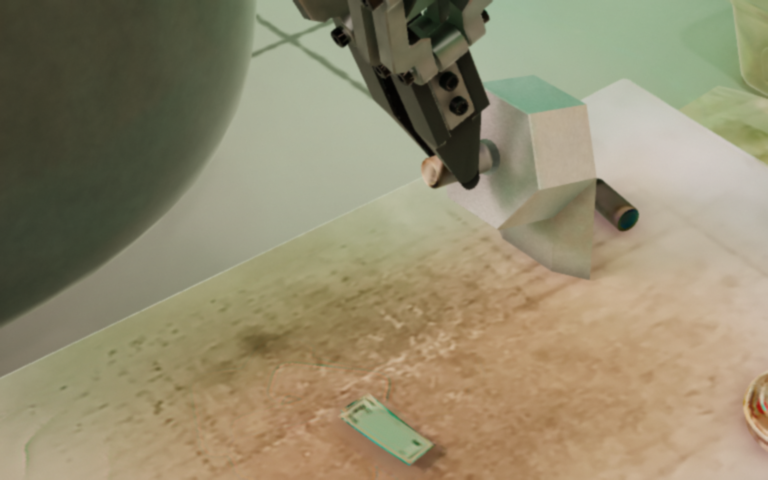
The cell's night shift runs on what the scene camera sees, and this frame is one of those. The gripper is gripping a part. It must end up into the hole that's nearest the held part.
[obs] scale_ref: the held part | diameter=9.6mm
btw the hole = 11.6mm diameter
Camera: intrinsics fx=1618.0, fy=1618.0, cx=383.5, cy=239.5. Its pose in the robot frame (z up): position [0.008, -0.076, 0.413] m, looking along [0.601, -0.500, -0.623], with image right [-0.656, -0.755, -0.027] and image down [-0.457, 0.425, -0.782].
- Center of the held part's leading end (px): [483, 156]
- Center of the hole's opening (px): [486, 157]
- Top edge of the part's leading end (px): [479, 141]
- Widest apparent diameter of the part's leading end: 31 px
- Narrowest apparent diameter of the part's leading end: 18 px
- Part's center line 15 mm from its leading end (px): [444, 169]
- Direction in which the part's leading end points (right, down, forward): [0.81, -0.28, 0.52]
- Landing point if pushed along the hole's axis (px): [497, 153]
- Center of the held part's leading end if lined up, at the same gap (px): [472, 159]
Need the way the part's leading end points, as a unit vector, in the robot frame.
[-0.09, -0.99, -0.13]
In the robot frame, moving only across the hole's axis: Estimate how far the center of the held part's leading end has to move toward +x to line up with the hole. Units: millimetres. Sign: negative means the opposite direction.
4
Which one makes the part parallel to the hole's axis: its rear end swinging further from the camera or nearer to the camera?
Nearer
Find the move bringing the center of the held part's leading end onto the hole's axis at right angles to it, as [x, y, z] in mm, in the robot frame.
[3.9, 0.9, -2.8]
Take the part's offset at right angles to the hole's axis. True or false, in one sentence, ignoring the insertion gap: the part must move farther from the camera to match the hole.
True, it must move farther from the camera.
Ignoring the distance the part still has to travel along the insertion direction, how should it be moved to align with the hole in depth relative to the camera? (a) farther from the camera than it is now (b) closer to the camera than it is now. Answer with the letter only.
a
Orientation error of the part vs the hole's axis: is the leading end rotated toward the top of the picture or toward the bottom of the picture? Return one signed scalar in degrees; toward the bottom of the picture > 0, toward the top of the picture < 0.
-5.8
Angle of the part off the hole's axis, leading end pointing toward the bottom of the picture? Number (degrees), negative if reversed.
-5.8
